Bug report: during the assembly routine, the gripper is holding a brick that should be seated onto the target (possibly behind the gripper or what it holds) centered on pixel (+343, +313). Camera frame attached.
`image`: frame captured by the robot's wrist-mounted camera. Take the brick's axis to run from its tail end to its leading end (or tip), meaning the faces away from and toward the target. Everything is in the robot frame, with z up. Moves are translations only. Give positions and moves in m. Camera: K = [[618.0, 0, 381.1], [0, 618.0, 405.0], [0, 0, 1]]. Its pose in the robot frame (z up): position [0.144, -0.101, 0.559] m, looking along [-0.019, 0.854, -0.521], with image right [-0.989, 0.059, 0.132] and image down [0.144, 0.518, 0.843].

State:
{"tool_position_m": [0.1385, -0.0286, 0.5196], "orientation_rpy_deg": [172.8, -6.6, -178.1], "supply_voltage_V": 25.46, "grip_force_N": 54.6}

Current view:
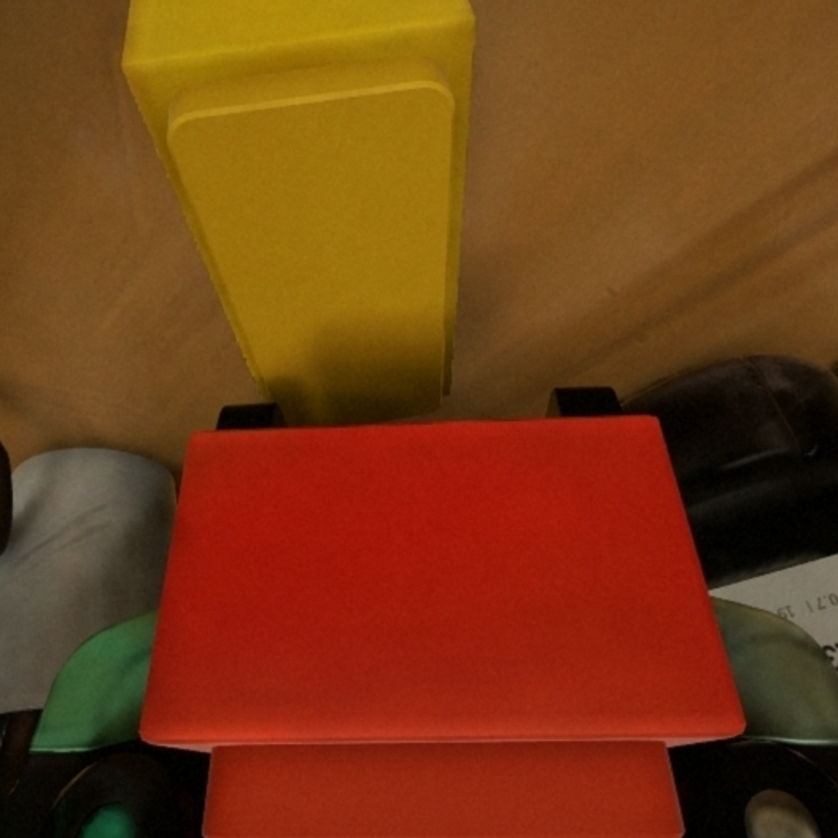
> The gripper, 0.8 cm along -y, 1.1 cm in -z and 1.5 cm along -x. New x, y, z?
[0.1235, -0.0366, 0.5086]

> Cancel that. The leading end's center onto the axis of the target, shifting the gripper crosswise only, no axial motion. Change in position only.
[0.0048, -0.0070, 0.0000]
